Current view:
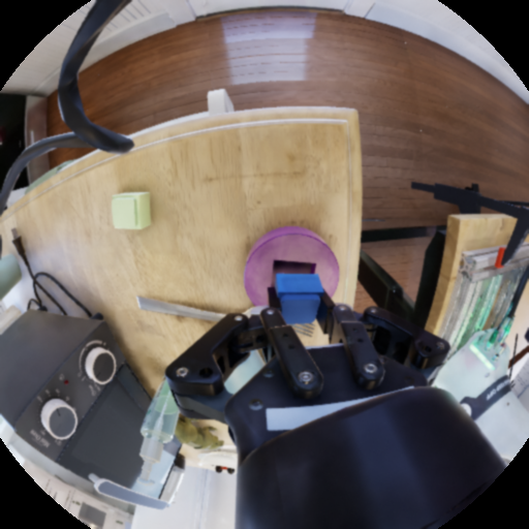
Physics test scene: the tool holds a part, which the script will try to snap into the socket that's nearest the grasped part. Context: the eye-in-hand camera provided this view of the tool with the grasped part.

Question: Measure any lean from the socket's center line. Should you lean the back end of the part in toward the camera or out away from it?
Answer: toward
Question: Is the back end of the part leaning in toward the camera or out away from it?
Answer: away
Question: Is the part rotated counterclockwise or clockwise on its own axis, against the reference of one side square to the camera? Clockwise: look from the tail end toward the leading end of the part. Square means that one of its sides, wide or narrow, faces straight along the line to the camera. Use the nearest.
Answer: clockwise
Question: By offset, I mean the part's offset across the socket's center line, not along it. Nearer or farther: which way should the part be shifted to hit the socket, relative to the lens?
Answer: Farther
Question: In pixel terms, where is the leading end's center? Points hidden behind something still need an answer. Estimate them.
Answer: (294,289)
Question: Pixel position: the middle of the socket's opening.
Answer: (292,280)
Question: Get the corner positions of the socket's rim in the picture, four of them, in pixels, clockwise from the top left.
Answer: (273,259), (316,263), (309,299), (269,297)
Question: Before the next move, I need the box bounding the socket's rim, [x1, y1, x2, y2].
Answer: [269, 259, 316, 299]
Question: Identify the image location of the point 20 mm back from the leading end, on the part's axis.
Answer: (298,308)
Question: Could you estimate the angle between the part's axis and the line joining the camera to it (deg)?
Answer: 45°
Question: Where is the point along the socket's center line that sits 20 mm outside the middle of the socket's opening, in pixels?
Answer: (295,293)
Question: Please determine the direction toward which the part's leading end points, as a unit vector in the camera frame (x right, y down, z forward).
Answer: [-0.04, -0.61, 0.79]
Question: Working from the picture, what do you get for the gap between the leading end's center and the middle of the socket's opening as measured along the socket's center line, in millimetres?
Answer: 18.1 mm
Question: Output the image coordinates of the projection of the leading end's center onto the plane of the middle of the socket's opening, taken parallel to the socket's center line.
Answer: (292,278)
